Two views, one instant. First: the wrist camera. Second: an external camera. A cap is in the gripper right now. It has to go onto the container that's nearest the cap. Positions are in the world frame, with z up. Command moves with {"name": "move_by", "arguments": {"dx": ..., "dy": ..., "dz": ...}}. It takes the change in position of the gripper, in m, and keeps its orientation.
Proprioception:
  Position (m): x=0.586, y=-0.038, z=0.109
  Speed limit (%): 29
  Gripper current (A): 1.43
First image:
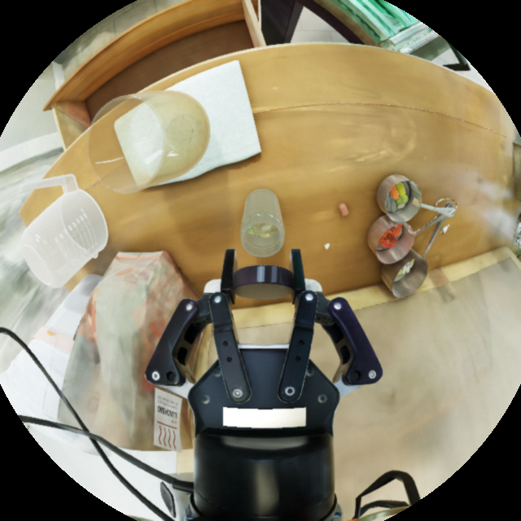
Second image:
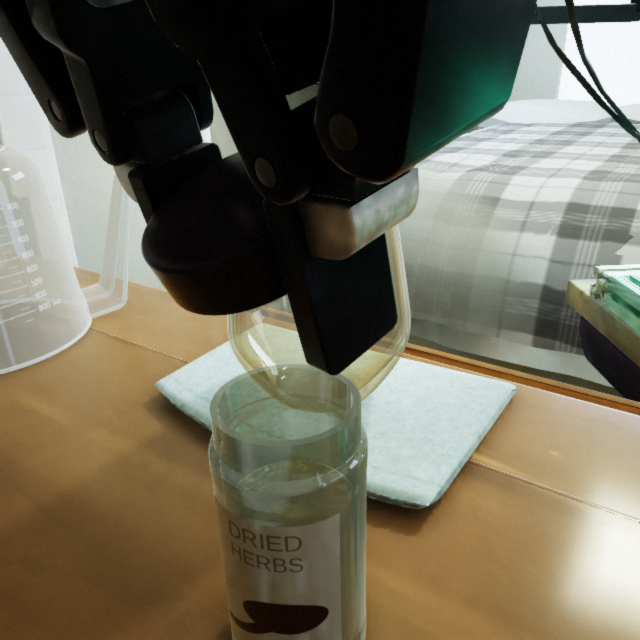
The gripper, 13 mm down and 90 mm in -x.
{"name": "move_by", "arguments": {"dx": -0.090, "dy": 0.000, "dz": -0.013}}
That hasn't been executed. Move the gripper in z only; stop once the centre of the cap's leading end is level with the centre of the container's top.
{"name": "move_by", "arguments": {"dx": 0.000, "dy": 0.000, "dz": -0.043}}
